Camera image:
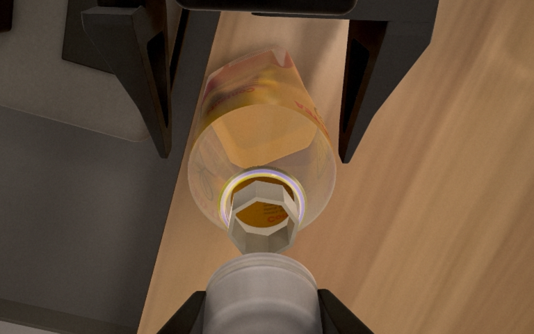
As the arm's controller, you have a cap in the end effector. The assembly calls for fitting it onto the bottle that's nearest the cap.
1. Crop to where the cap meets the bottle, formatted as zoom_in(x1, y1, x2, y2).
zoom_in(180, 134, 380, 334)
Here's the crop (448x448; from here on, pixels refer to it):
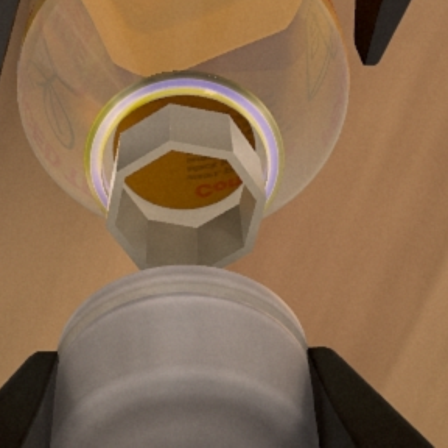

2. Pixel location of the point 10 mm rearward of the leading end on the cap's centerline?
[184, 431]

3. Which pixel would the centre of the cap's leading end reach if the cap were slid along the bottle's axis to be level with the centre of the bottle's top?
[180, 226]

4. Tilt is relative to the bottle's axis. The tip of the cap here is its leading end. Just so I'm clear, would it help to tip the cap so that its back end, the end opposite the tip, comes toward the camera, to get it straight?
Yes

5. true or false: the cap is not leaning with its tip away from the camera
true

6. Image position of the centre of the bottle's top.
[185, 212]

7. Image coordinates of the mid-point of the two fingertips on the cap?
[182, 391]

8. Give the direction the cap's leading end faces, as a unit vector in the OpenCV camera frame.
[-0.03, -0.48, 0.88]

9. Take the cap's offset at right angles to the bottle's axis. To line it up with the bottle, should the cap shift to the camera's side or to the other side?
the camera's side
